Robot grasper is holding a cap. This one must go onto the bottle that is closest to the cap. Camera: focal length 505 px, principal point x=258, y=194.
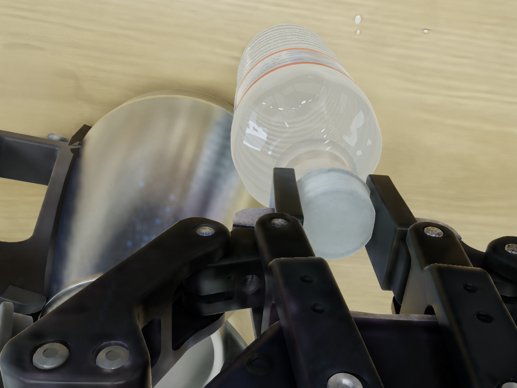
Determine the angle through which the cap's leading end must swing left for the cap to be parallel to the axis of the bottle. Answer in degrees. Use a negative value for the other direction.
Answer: 0
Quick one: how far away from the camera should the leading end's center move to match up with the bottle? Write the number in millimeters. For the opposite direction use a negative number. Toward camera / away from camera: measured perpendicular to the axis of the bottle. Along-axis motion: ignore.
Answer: -3.0
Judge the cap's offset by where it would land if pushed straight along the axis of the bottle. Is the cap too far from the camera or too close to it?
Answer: Too far from the camera, by 3.0 mm.
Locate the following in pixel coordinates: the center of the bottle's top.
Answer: x=318, y=192
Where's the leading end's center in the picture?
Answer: x=328, y=207
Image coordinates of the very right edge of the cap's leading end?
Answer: x=371, y=195
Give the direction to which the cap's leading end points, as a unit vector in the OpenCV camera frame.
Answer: [-0.02, -0.44, 0.90]
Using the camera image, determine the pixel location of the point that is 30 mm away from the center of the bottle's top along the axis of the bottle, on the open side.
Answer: x=330, y=238
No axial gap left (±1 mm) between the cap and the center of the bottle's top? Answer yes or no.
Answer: No
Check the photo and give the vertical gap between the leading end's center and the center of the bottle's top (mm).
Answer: 6.1 mm
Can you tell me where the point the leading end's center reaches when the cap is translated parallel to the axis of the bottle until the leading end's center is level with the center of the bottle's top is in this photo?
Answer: x=325, y=198
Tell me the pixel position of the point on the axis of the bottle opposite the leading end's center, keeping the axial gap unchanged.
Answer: x=320, y=201
